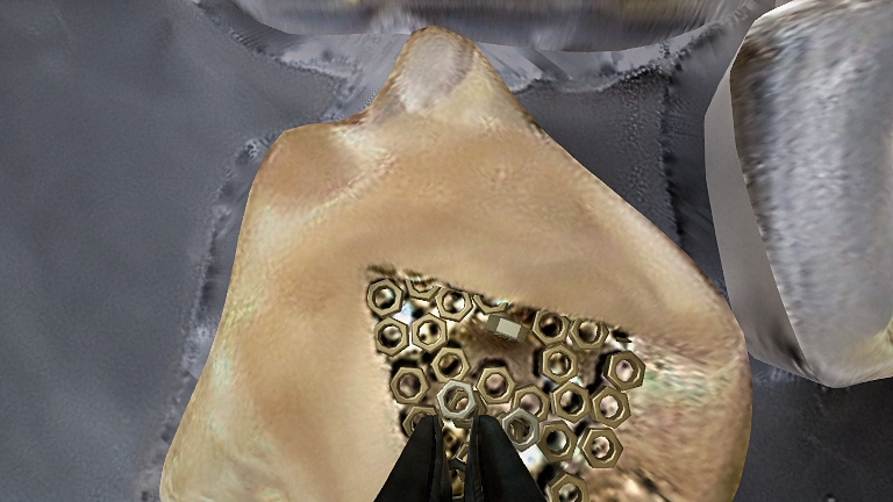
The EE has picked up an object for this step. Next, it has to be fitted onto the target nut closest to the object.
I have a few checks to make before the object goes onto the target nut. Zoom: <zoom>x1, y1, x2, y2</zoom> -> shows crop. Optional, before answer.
<zoom>400, 372, 530, 502</zoom>
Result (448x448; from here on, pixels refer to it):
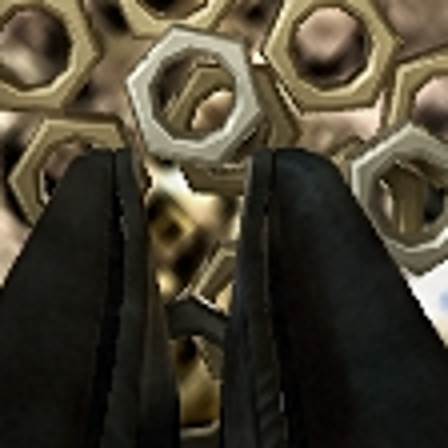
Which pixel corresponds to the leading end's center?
(190, 380)
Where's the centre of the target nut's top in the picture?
(254, 316)
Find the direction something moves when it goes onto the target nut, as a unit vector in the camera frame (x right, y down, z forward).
[0.00, 0.19, 0.98]
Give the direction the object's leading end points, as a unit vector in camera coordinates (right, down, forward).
[0.02, 0.32, 0.95]
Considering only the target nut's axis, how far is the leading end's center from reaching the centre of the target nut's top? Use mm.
Unclear when looking along the axis: roughly 4 to 18 mm. A side view would help.
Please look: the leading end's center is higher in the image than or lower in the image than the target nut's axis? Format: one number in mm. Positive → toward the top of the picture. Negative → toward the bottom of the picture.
0
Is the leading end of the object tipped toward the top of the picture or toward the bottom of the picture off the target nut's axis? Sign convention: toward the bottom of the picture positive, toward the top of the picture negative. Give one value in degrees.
+7.5
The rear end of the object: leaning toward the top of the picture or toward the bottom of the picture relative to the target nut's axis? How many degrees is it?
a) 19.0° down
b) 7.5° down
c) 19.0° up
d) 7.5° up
d
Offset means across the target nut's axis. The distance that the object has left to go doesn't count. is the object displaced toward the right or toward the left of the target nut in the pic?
toward the left
